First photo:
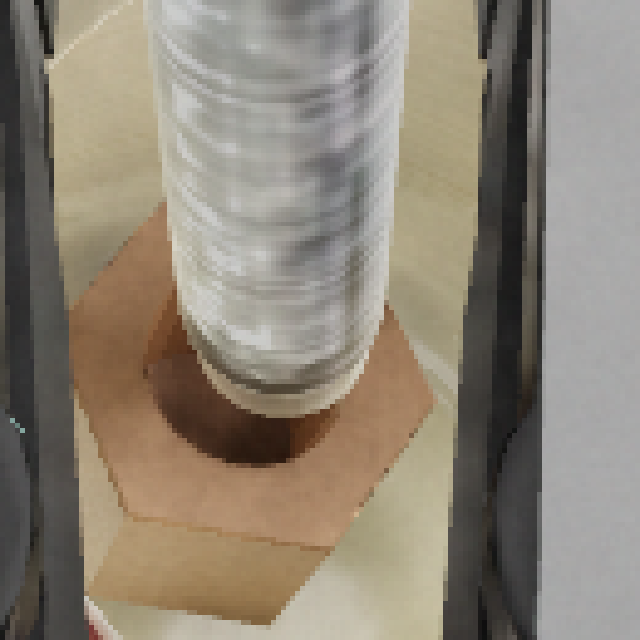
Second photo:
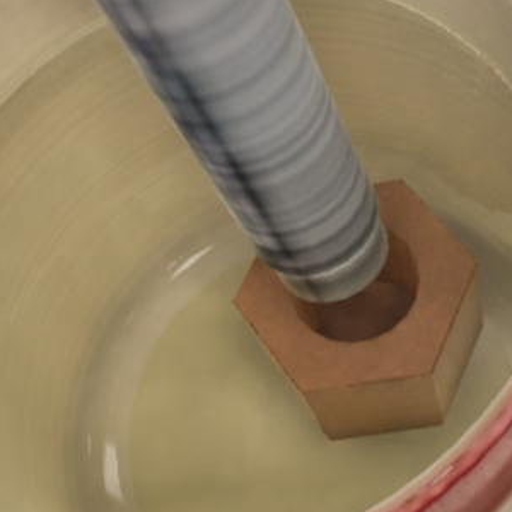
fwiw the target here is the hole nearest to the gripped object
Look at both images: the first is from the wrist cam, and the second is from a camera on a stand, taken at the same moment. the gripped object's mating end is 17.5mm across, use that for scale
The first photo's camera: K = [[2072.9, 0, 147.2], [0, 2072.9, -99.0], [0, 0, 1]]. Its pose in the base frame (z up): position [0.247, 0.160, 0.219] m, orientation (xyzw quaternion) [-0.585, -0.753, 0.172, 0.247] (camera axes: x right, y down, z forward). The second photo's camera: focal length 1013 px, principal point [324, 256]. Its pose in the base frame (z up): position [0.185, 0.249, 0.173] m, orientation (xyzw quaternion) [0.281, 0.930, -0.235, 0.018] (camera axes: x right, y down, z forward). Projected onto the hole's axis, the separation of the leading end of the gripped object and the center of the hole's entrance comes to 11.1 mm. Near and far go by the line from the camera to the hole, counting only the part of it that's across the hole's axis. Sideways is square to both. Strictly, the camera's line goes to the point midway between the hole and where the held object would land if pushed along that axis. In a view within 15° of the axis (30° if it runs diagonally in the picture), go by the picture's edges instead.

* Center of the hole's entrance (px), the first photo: [246, 363]
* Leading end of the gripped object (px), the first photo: [282, 338]
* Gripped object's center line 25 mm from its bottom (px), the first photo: [280, 219]
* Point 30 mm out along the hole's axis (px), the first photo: [322, 231]
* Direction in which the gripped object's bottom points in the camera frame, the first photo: [0.06, 0.56, 0.83]
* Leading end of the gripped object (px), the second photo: [337, 261]
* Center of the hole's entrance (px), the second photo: [353, 280]
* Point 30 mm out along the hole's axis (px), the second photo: [319, 182]
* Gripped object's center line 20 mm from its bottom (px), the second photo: [288, 172]
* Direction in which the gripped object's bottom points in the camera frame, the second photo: [0.31, 0.56, 0.77]
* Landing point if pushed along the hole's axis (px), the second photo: [348, 292]
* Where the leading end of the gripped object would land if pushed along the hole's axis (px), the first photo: [256, 383]
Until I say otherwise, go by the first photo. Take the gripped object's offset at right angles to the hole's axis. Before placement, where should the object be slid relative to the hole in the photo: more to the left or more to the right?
It should be slid more to the left.
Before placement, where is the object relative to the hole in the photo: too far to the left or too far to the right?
It's too far to the right.
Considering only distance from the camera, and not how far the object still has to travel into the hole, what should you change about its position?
Move it farther from the camera
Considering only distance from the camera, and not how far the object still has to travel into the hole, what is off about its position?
It is too close to the camera
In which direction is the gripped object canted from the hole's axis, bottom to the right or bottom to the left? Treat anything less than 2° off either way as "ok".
Right
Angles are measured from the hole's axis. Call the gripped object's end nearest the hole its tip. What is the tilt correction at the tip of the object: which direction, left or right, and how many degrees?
Left, 11.7°
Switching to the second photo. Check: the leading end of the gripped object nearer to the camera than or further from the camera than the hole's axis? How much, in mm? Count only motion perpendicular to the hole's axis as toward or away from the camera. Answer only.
1.6 mm nearer
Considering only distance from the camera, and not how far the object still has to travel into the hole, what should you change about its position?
Move it farther from the camera
